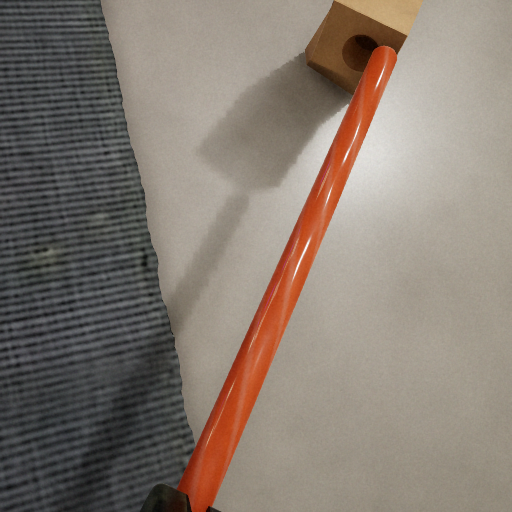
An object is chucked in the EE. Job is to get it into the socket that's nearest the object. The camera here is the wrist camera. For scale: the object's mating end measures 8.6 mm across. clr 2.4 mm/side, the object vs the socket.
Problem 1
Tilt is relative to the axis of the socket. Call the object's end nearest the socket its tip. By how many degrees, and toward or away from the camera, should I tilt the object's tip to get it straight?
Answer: 13.2 degrees, away from the camera.

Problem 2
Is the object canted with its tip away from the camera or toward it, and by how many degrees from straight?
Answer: Tip toward the camera, 13.2°

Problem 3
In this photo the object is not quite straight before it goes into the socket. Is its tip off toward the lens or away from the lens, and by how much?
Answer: Toward the lens, 13.2°

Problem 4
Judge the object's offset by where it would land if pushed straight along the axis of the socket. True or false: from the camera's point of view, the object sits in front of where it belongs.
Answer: True

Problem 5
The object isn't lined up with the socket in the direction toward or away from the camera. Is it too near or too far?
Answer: Too near

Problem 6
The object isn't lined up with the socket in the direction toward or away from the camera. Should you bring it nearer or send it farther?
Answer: Farther

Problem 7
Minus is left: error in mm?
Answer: 8 mm

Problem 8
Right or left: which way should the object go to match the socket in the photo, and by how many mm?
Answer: Left, 8 mm
